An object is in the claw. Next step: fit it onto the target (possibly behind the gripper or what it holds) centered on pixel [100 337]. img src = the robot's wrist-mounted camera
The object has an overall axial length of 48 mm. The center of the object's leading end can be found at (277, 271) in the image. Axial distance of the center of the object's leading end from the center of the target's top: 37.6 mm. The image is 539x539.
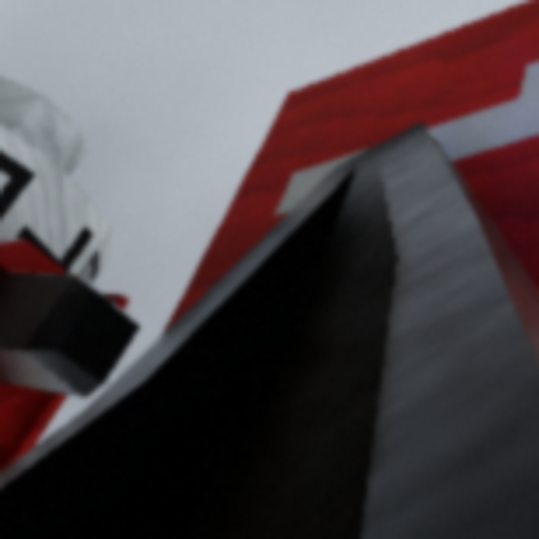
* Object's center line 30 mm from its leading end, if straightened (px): (489, 275)

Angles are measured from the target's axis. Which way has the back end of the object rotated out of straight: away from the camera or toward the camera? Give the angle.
Away from the camera, 8.7°

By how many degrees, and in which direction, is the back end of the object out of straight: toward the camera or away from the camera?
8.7°, away from the camera
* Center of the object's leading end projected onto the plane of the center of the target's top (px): (103, 267)
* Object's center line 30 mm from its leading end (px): (513, 207)

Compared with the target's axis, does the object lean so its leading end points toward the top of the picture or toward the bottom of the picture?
Down

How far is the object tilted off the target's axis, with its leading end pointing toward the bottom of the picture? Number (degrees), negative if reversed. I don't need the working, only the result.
12.5

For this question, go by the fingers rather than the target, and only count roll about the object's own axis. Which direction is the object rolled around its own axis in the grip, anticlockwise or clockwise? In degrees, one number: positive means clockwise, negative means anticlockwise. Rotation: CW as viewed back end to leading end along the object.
-1.4

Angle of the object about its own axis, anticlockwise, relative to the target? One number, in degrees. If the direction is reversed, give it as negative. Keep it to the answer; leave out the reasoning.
0.7
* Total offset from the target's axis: 9.1 mm
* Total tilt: 15.2°
